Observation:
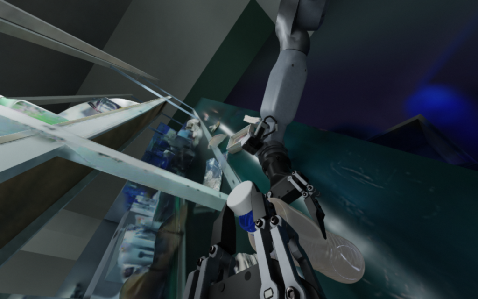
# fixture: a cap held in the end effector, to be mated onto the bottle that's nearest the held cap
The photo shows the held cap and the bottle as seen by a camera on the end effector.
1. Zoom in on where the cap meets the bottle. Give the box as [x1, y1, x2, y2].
[220, 160, 320, 260]
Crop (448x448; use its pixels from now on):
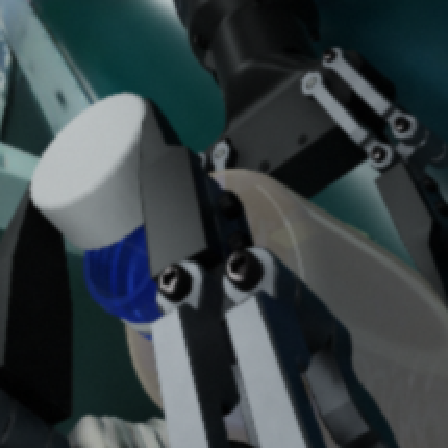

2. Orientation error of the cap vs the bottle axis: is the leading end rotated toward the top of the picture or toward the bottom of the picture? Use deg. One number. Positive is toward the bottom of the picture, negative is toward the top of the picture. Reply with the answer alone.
17.8

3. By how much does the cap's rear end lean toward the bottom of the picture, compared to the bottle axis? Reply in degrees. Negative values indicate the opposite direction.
-17.8

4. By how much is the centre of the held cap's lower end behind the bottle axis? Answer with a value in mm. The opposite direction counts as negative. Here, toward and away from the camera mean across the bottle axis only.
-2.5

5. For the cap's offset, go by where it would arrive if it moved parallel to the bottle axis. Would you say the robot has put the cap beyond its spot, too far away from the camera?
No

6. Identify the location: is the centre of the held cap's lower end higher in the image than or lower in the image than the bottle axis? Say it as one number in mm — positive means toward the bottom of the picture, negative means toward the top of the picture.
-12.6

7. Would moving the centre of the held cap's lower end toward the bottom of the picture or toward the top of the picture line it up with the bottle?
down

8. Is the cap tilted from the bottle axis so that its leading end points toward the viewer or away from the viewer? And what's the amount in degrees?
toward, 4.7°

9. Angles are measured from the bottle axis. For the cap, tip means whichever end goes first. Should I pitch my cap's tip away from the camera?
Yes.

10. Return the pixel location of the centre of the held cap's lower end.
(123, 186)

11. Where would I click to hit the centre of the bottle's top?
(122, 244)

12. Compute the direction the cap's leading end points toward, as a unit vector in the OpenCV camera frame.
[0.63, 0.74, 0.25]

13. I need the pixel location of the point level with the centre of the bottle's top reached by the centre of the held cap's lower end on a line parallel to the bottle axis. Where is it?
(147, 199)
